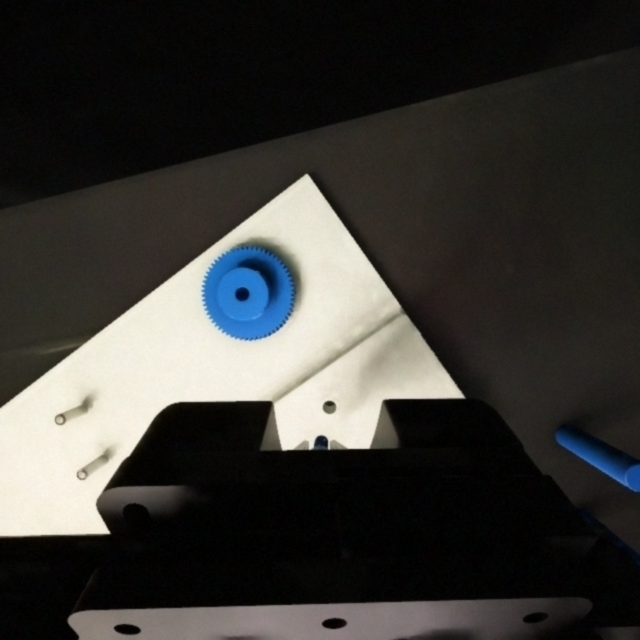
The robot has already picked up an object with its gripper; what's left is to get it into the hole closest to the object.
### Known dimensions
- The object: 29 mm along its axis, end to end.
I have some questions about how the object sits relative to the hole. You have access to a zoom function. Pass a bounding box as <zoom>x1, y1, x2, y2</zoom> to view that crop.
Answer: <zoom>260, 380, 360, 480</zoom>
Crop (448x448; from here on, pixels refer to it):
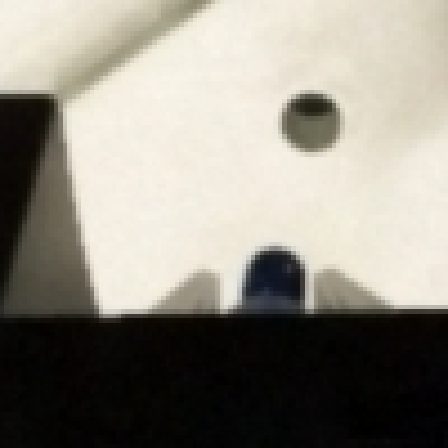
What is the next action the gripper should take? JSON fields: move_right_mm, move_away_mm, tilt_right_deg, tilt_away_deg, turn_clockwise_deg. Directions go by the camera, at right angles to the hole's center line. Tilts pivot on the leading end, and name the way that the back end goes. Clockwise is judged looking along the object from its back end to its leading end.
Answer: {"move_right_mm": 3.7, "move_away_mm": -13.7, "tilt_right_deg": 0, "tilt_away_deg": 5, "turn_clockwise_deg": 0}
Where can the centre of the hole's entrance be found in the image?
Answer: (311, 122)
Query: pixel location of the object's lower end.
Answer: (275, 277)
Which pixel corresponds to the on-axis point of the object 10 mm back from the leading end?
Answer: (272, 309)
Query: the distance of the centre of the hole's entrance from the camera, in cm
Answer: 19.8 cm
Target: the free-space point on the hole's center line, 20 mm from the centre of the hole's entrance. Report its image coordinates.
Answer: (309, 179)
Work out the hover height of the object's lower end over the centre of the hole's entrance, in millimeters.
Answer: 20
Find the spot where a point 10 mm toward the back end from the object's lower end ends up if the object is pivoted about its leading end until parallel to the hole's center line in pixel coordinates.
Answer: (272, 316)
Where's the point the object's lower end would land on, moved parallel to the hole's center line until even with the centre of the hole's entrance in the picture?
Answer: (280, 211)
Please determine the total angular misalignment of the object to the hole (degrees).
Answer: 5
